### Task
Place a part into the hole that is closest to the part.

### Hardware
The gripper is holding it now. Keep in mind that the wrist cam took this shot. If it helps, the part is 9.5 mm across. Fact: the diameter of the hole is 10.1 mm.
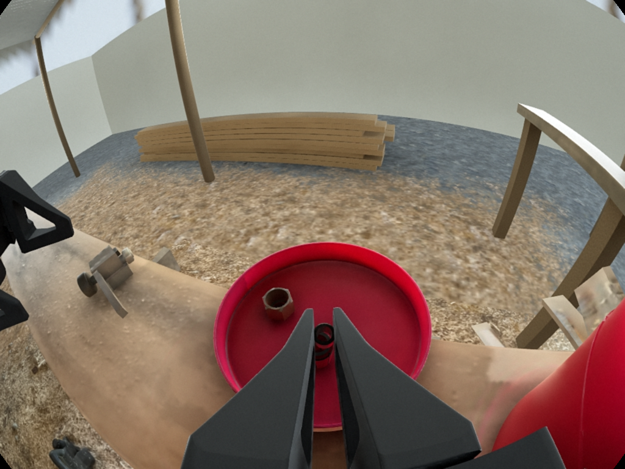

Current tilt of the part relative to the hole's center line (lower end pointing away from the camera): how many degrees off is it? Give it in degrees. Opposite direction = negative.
19.8
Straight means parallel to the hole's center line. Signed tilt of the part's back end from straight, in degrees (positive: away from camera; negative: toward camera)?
-19.8°
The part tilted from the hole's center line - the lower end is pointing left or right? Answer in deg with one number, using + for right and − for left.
-0.2
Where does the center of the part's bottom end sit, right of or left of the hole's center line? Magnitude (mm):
right, 3.5 mm
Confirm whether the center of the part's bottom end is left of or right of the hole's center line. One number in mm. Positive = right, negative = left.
3.5
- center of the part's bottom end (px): (324, 338)
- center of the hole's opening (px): (317, 343)
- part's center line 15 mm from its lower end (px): (324, 333)
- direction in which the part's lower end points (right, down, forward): [0.04, 0.51, 0.86]
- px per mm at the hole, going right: 2.1
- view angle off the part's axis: 7.9°
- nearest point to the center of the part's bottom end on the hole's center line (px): (316, 338)
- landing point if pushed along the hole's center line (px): (324, 343)
